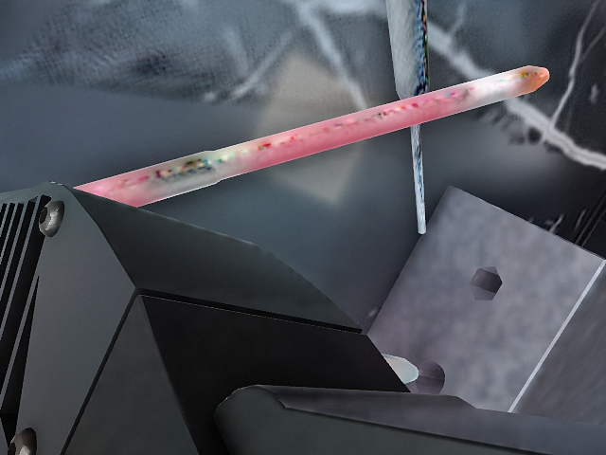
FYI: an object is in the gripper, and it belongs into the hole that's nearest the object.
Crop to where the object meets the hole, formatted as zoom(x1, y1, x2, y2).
zoom(370, 330, 470, 430)
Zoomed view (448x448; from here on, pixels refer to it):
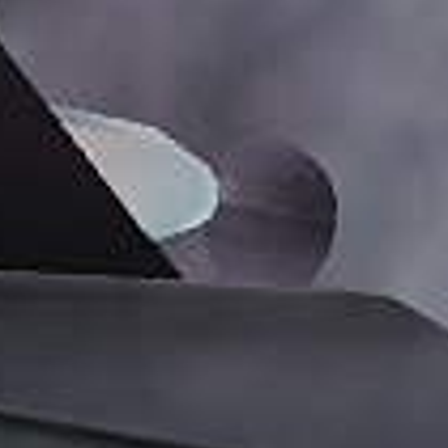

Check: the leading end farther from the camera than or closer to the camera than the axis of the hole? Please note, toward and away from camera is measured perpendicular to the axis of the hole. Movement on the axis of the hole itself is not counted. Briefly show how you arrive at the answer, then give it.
Leading end at (193,193), hole at (268,214)
Gap along the axis ≈ 4.5 mm
Pushed straight in, it lands at (241,203)
Its miss has a component of 28.3 px farther from the camera
Scale that way ≈ 11.94 px/mm
Offset = 28.3 / 11.94 = 2.4 mm
=> Farther

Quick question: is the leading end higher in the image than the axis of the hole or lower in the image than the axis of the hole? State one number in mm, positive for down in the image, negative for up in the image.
-0.4
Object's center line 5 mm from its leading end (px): (141,183)
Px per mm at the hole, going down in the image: 15.9
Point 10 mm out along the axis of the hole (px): (159,193)
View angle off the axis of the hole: 42°
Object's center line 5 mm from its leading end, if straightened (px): (138,183)
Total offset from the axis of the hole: 2.4 mm
